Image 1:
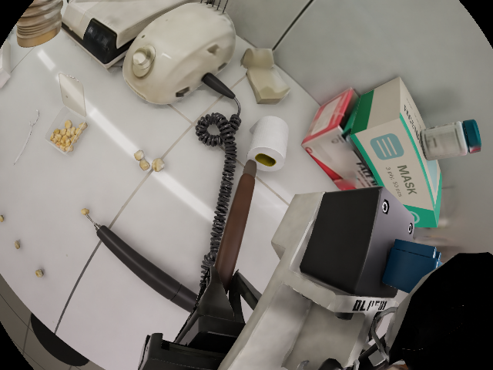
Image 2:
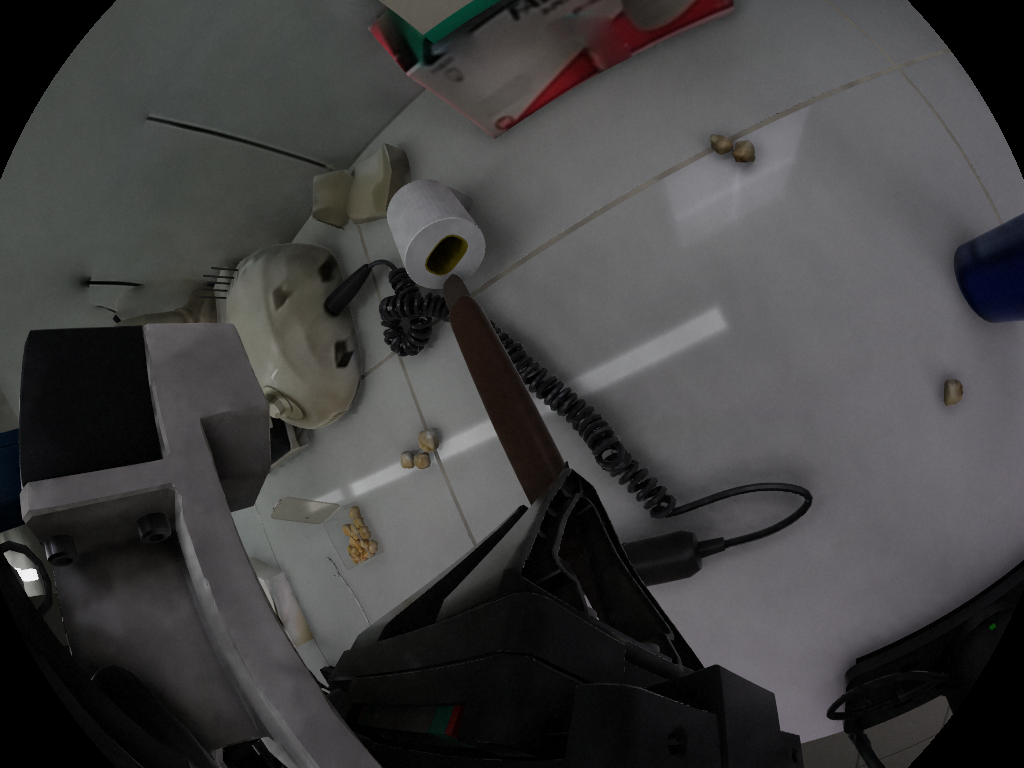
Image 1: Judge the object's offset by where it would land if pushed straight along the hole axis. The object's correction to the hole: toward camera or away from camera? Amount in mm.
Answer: Toward camera, 5.0 mm.
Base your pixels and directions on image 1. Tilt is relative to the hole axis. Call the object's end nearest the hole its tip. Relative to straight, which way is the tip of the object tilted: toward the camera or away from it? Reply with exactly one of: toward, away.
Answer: away
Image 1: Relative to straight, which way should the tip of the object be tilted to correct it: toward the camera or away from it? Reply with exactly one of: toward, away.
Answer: toward
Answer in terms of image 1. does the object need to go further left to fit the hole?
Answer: no
